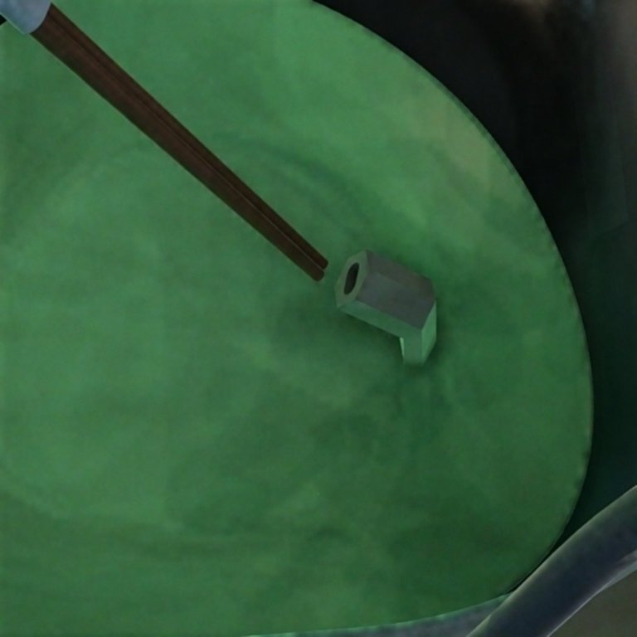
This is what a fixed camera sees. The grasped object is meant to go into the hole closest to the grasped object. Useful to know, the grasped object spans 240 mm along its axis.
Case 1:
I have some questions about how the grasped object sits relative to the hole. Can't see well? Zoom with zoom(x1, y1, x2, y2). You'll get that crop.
zoom(230, 190, 390, 350)
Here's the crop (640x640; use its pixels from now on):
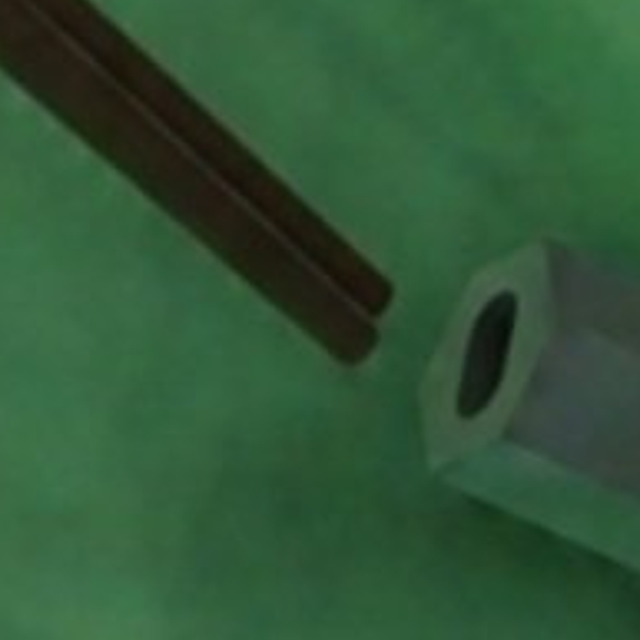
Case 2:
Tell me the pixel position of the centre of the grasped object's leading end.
x=368, y=325
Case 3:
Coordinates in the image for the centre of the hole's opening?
x=486, y=354
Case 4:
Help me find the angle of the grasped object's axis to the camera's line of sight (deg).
54 deg
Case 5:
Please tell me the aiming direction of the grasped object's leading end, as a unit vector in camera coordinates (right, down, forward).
[0.60, 0.53, 0.60]
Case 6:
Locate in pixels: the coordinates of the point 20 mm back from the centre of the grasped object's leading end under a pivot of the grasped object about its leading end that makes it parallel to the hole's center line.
x=130, y=214
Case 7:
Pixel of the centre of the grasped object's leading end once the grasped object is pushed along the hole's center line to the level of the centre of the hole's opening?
x=459, y=367
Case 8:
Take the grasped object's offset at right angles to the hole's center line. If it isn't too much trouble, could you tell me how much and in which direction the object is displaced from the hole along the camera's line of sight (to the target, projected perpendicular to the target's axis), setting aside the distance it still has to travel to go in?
3.4 mm away from the camera
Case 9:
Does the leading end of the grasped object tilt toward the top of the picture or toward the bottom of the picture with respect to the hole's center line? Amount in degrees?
down, 14 deg
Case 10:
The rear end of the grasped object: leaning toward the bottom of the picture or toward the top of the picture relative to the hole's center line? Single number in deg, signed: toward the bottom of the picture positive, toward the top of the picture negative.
-14
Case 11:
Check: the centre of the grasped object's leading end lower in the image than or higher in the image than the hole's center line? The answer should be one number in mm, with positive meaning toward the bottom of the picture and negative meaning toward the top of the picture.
+1.6
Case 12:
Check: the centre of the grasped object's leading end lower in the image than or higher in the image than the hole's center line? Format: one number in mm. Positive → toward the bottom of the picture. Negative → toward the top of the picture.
+1.6
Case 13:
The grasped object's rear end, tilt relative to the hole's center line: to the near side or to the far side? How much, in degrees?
near side, 14 deg
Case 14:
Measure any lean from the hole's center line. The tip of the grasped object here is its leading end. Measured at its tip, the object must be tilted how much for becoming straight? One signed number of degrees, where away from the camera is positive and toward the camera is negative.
-14°
